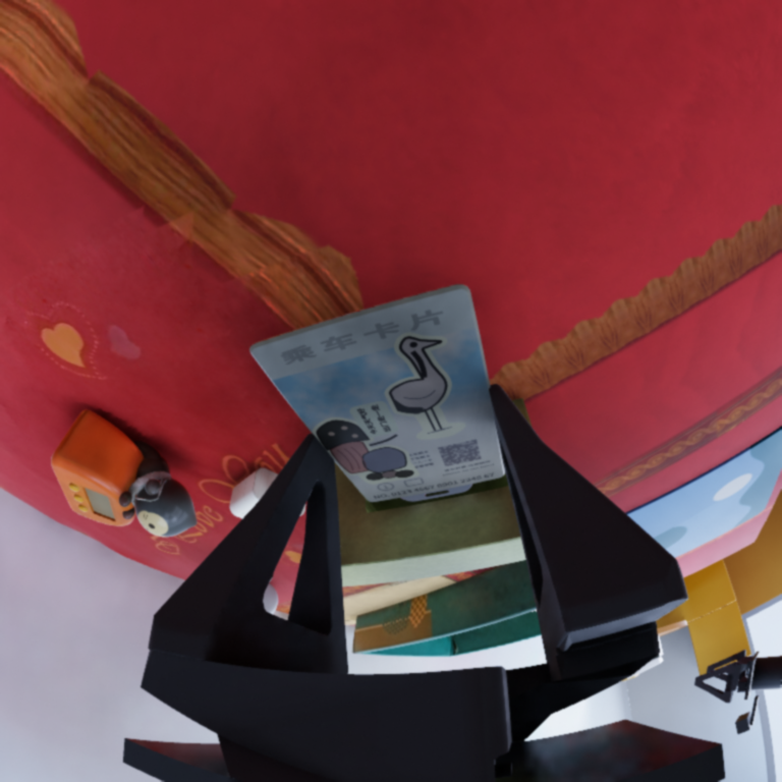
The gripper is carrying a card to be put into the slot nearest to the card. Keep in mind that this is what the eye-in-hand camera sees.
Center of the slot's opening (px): (436, 492)
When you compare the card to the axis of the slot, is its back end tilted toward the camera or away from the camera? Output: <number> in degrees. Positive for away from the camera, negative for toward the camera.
-2
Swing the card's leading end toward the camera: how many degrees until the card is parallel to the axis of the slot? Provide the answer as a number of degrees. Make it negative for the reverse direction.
+2
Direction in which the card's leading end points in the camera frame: [0.30, 0.63, 0.71]
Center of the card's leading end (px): (438, 496)
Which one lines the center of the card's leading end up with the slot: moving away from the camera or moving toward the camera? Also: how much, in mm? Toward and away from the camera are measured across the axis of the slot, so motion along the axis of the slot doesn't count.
Away, 2.4 mm
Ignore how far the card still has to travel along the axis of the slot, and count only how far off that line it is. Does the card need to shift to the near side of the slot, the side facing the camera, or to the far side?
far
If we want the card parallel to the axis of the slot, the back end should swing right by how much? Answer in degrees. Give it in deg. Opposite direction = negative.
+1
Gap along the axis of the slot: 0.3 mm
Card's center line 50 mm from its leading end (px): (404, 427)
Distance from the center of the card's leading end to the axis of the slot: 2.4 mm
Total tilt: 2 degrees
